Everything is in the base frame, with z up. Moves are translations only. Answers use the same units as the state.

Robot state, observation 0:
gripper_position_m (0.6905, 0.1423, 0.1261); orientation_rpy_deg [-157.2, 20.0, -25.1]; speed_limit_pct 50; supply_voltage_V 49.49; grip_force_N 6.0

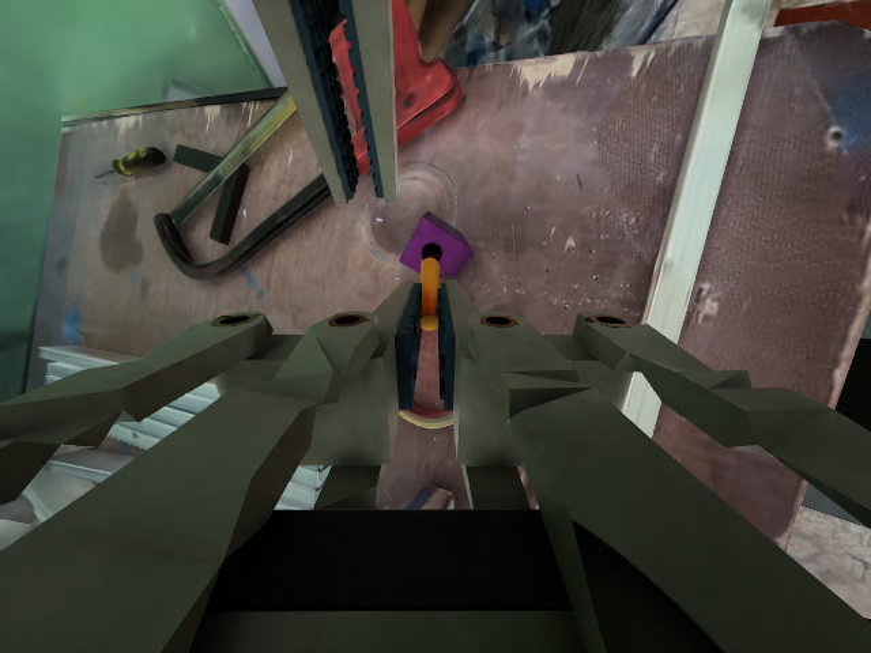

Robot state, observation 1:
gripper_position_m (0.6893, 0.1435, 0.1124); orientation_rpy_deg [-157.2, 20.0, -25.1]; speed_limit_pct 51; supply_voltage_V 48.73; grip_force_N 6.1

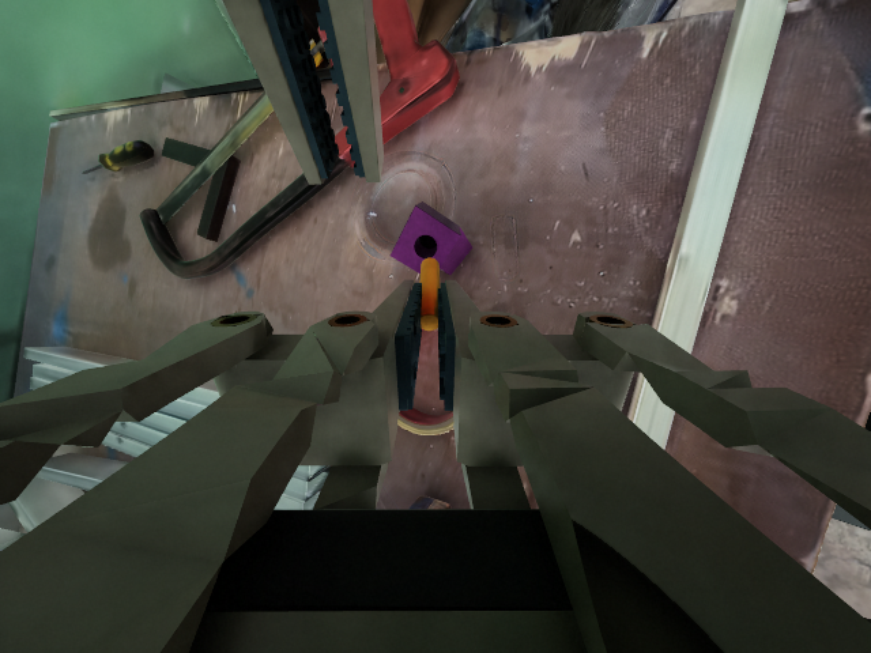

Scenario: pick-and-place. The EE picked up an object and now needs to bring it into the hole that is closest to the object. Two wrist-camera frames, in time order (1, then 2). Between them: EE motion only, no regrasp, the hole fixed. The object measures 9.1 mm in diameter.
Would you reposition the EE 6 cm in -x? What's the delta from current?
(-0.0600, 0.0000, 0.0000)
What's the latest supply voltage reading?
48.73 V
